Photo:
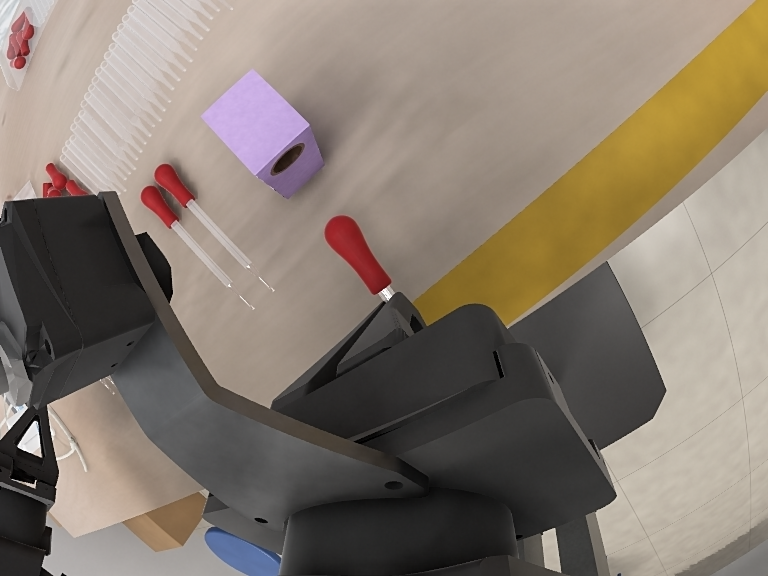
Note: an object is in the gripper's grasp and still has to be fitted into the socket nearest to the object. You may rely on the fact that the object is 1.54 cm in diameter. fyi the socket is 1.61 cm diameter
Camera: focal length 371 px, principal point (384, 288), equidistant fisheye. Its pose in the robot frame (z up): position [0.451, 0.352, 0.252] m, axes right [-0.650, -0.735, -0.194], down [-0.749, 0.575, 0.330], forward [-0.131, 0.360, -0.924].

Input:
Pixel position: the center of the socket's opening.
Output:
(287, 159)

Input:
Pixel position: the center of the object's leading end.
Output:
(331, 218)

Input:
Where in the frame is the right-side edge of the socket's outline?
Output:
(301, 146)

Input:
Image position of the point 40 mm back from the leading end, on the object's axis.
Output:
(386, 292)

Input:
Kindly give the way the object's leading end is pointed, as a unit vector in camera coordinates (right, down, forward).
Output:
[-0.59, -0.80, -0.12]

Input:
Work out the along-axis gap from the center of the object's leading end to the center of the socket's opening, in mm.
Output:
31.7 mm

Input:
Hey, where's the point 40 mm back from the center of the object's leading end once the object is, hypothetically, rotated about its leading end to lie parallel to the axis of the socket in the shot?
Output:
(394, 285)

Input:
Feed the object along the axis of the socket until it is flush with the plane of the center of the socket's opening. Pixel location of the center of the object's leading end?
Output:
(283, 167)

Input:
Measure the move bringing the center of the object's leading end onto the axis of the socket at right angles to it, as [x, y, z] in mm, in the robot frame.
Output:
[0.2, -5.2, 2.9]

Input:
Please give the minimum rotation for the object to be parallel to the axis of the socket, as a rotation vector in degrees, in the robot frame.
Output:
[0, -2, 6]

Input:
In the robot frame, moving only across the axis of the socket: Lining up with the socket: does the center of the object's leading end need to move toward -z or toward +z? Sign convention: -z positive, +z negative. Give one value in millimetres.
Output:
-2.9

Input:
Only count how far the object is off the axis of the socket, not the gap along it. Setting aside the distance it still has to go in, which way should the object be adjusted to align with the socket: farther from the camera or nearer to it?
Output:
Nearer

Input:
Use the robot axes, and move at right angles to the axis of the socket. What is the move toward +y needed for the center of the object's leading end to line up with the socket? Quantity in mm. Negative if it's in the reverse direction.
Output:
-5.2

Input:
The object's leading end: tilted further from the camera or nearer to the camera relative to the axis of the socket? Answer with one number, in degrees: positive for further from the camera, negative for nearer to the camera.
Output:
0

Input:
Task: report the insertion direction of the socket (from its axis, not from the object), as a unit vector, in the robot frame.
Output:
[1.00, 0.04, 0.00]
